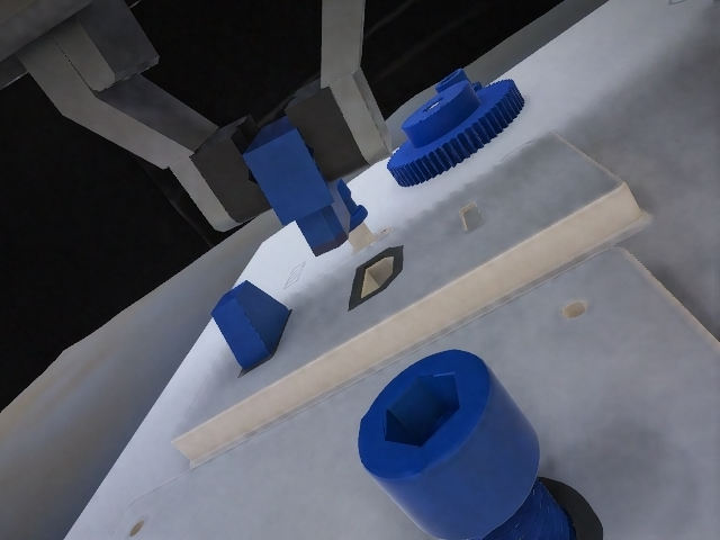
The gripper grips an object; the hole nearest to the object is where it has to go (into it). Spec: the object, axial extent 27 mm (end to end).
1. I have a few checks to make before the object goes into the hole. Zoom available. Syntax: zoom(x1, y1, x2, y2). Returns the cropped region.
zoom(220, 100, 500, 380)
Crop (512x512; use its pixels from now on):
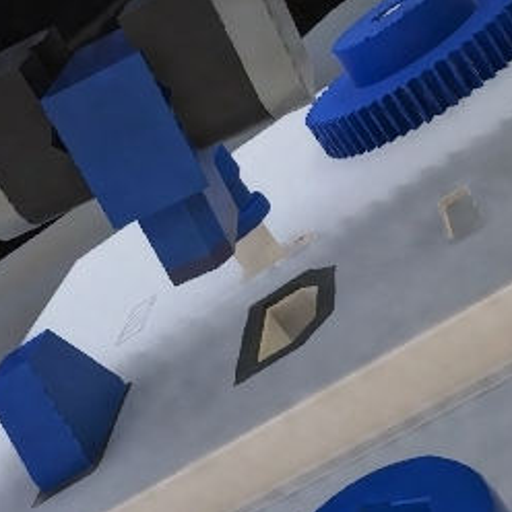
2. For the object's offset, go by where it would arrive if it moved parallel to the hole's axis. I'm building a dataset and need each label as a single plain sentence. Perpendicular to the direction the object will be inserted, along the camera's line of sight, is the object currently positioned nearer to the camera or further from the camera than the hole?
It is positioned nearer to the camera.
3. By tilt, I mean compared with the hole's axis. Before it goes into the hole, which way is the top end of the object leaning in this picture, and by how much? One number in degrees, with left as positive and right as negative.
-8.8°
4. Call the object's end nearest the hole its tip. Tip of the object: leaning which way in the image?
Left
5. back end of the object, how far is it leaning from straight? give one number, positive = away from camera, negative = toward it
-9.1°
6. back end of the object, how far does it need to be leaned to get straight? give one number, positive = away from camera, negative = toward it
+9.1°
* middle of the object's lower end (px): x=208, y=244
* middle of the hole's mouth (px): x=286, y=315
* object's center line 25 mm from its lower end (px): x=110, y=65
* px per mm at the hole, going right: 7.2
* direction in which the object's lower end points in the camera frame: [0.43, 0.78, 0.46]
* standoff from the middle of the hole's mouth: 16 mm
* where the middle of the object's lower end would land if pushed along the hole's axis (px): x=282, y=336
